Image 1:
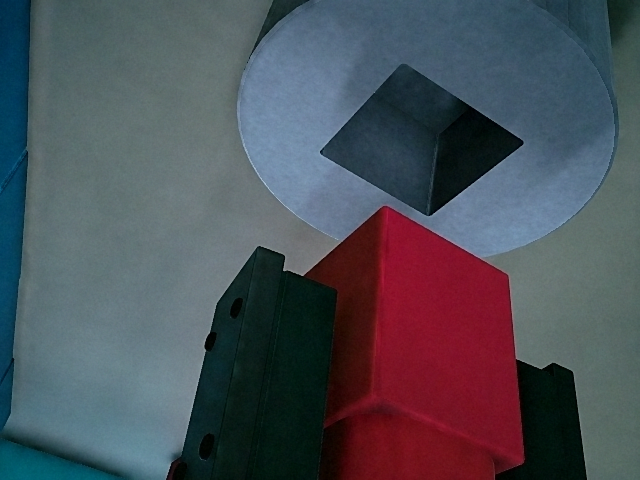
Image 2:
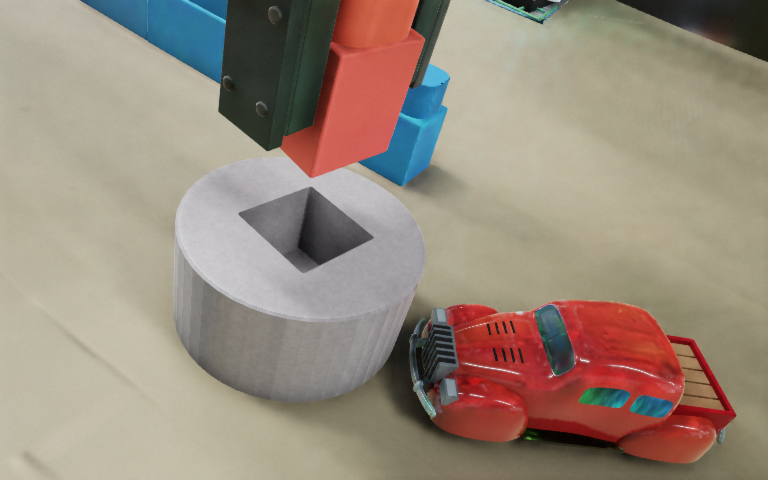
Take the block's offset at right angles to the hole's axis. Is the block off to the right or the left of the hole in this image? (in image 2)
The left

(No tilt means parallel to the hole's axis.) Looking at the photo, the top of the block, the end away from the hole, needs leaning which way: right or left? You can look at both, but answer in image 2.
left

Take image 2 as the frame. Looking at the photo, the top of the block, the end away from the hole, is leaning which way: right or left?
right

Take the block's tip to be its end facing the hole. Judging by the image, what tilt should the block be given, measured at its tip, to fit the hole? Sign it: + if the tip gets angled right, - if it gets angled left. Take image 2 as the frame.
2°

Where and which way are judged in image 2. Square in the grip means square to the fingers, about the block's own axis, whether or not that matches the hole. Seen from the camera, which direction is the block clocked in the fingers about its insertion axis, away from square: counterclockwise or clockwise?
clockwise

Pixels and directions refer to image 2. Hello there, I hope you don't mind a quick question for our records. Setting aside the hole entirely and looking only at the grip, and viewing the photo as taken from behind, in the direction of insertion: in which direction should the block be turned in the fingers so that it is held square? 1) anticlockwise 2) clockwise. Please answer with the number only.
1

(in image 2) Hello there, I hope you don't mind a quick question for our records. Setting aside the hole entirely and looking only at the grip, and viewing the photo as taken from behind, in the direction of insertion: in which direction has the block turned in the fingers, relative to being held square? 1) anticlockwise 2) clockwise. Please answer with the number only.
2

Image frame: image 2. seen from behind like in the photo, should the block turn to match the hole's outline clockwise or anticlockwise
anticlockwise

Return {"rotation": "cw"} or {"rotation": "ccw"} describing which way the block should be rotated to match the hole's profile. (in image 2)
{"rotation": "ccw"}

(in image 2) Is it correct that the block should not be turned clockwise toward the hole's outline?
Yes

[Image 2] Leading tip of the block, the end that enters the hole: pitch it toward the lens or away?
Toward the lens

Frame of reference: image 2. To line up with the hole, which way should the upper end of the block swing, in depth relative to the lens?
Away from the lens

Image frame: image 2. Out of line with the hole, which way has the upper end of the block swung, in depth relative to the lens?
Toward the lens
